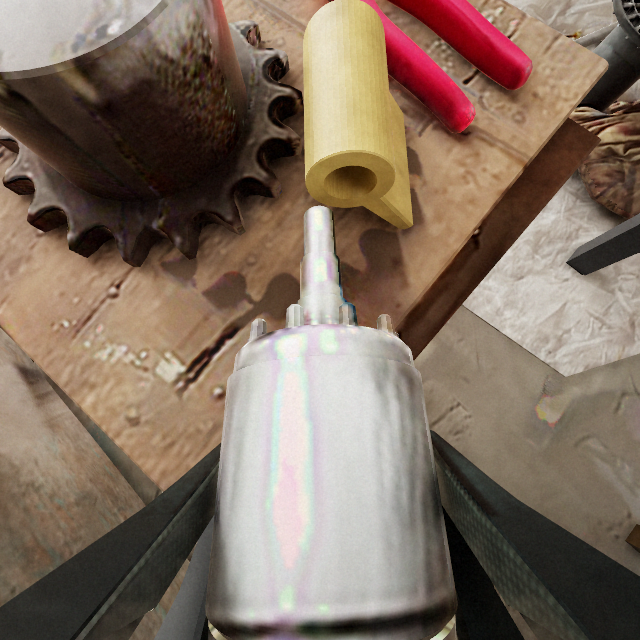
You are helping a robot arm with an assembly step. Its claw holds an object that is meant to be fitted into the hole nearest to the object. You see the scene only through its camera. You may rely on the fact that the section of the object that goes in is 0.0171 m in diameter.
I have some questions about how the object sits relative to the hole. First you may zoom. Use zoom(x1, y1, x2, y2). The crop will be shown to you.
zoom(210, 120, 470, 380)
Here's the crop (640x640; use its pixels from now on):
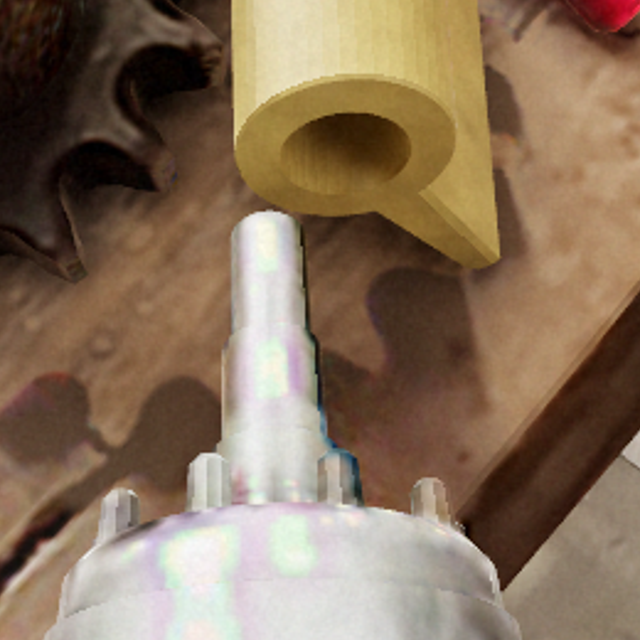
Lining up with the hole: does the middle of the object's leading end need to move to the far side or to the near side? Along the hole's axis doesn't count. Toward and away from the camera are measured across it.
Near side
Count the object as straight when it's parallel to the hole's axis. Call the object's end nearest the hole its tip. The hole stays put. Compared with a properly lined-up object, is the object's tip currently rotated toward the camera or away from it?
The tip is rotated 13° away from the camera.
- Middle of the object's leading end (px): (268, 234)
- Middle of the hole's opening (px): (344, 156)
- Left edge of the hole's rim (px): (278, 160)
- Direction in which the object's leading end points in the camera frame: [-0.03, -0.91, 0.42]
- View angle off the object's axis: 47°
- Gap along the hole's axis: 9.8 mm
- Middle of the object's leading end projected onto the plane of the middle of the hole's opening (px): (266, 176)
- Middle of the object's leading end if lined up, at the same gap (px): (347, 217)
